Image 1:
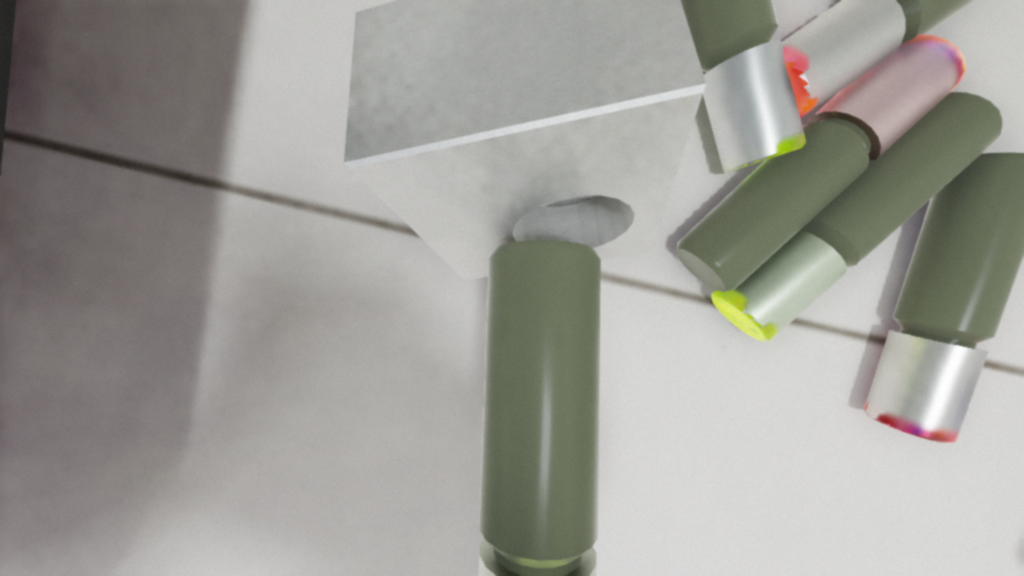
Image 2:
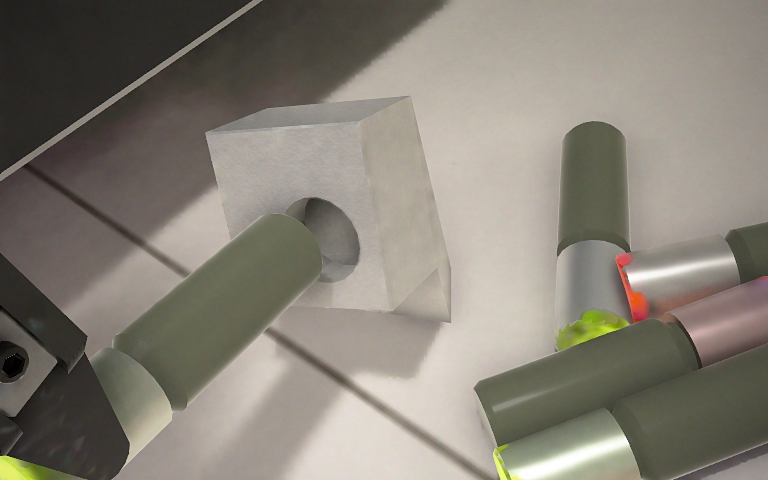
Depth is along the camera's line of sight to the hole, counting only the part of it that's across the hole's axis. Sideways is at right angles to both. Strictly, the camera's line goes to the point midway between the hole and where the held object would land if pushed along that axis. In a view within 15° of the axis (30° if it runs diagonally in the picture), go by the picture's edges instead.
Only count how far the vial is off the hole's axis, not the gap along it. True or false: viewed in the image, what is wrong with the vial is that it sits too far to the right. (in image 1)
False
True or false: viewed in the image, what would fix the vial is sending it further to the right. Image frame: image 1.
True
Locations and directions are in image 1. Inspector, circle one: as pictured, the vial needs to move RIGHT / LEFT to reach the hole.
Right
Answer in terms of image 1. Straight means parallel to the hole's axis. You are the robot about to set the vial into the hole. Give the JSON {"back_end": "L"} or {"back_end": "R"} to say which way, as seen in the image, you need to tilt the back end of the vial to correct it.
{"back_end": "R"}
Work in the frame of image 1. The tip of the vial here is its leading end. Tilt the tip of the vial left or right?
Left
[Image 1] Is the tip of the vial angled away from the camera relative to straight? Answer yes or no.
no
